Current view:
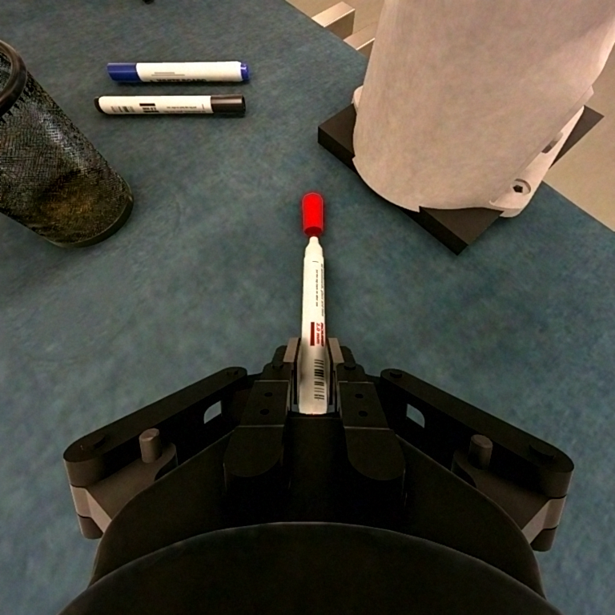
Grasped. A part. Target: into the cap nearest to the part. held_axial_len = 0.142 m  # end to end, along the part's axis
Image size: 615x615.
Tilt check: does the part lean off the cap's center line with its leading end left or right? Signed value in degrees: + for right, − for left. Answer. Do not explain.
1.5
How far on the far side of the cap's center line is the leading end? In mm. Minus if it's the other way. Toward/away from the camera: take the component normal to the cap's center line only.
-5.4
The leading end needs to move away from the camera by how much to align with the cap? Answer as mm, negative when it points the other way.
5.4
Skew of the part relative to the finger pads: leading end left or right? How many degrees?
Left, 0.1°
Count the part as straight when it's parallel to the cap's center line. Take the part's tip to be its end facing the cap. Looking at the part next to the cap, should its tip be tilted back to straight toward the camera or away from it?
Its tip should be tilted back toward the camera.
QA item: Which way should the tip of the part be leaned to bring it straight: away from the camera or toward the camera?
The tip should be leaned 11.2° toward the camera.
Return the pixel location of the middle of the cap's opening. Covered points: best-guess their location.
[313, 231]
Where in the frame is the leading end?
[313, 234]
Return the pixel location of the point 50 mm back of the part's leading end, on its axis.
[313, 285]
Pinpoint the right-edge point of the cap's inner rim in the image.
[321, 231]
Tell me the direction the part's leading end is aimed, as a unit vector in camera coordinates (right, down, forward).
[0.02, -0.87, 0.50]
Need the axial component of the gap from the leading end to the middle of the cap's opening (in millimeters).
6.5 mm
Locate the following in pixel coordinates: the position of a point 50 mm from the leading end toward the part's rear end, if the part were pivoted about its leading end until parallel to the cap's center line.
[315, 292]
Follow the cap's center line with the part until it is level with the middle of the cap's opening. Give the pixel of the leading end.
[313, 227]
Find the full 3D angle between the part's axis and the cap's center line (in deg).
11.3°
